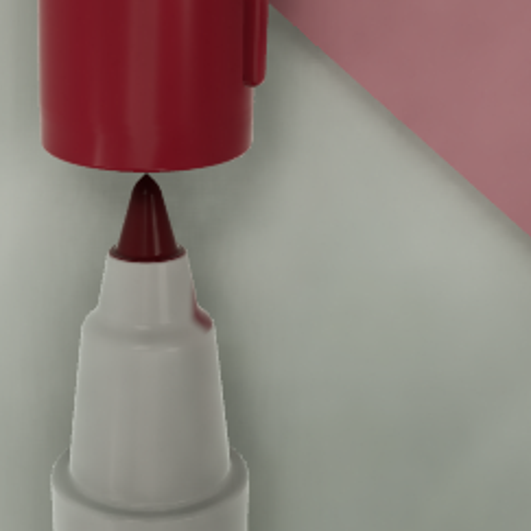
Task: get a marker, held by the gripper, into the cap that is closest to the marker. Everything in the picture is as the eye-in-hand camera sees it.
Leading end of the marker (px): x=146, y=172
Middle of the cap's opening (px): x=146, y=143
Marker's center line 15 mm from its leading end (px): x=148, y=357
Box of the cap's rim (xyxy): [53, 120, 238, 169]
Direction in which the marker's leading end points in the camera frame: [-0.01, -0.93, -0.38]
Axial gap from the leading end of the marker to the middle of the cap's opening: 2.2 mm
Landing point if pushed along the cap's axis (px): x=146, y=143
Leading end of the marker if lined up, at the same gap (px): x=146, y=172

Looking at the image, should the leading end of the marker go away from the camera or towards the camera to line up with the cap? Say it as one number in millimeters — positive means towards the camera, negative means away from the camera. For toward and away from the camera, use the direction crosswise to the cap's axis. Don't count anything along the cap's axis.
0.0

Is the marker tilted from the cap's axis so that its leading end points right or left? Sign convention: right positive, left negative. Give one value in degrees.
-1
